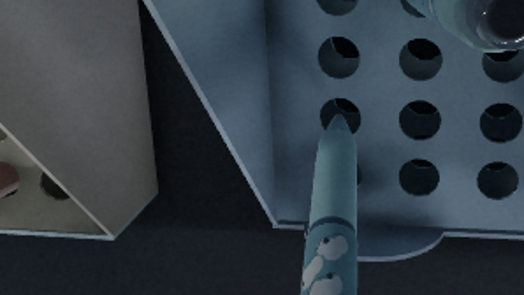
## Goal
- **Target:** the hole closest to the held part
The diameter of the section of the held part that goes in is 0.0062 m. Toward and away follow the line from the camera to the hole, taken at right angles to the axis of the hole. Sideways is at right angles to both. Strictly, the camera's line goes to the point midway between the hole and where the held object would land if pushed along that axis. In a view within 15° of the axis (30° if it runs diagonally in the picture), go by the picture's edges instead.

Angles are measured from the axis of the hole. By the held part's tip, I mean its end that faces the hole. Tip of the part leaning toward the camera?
Yes

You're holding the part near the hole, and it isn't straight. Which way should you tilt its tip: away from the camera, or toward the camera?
away

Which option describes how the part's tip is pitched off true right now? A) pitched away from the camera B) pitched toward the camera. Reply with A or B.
B

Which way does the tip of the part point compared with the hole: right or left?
Left

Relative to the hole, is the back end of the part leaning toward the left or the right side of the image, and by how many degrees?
Toward the right side, 13 degrees

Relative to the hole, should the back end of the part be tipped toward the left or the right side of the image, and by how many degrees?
Toward the left side, 13 degrees

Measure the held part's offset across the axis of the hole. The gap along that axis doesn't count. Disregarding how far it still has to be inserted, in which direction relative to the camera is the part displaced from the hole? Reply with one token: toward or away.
toward
